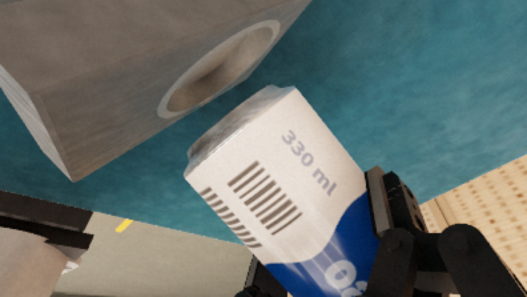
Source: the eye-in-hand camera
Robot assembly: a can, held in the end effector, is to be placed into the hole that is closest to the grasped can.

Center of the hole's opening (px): [223, 72]
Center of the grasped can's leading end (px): [231, 117]
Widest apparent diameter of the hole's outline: 131 px
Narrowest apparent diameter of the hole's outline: 33 px
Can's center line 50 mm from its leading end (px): [297, 196]
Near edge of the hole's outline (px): [212, 54]
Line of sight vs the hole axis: 77°
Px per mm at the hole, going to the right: 1.9
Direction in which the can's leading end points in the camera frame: [-0.63, -0.77, -0.12]
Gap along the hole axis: 21.9 mm
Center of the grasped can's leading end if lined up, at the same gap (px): [250, 105]
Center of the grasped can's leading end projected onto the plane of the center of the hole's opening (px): [200, 80]

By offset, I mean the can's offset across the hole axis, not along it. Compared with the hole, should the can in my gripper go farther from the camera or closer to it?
It should go farther from the camera.

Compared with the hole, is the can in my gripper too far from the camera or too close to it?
It's too close to the camera.

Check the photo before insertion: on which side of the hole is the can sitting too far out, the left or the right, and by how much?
The left, 11.2 mm

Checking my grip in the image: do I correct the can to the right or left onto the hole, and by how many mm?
Right, 11.2 mm

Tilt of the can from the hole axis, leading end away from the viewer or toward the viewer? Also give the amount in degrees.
0°
